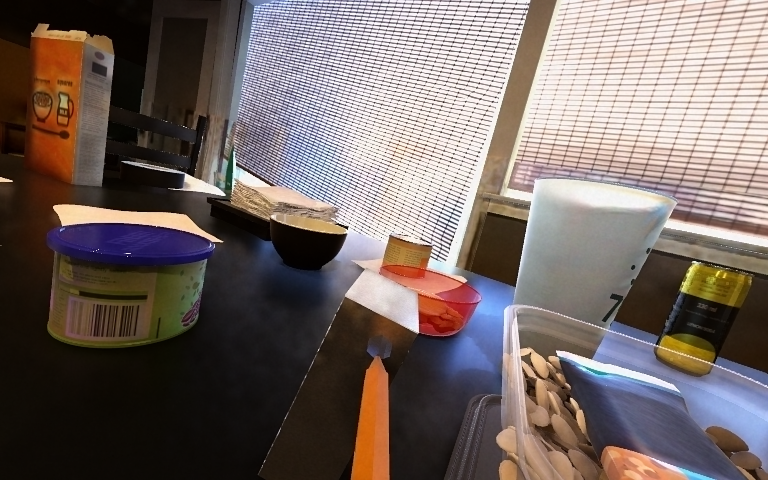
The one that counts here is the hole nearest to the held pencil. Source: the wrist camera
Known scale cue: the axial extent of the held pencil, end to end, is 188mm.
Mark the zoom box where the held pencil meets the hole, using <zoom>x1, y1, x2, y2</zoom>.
<zoom>320, 300, 440, 420</zoom>
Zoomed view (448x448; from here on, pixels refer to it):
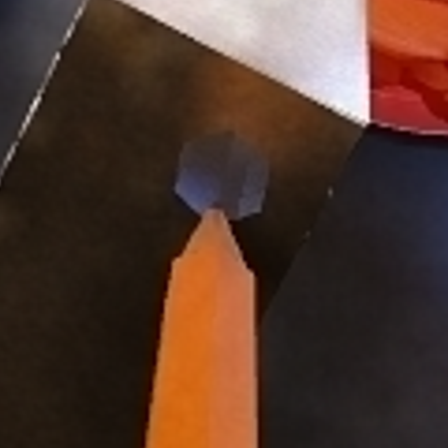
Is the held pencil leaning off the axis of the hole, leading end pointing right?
No
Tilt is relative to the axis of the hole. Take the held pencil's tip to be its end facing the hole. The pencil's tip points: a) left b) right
a
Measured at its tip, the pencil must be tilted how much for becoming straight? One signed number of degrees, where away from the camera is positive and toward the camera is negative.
-4.5°
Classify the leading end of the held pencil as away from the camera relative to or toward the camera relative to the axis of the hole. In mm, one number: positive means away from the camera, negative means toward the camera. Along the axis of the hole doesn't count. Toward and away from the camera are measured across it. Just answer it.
2.5
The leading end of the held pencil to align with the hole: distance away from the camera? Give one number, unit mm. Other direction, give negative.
-2.5
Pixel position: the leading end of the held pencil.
(215, 203)
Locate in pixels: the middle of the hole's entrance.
(221, 177)
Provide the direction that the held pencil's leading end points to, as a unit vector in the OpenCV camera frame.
[0.01, -0.07, 1.00]
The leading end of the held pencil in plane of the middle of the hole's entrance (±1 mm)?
Yes
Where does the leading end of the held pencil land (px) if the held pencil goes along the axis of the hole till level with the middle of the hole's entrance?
(216, 200)
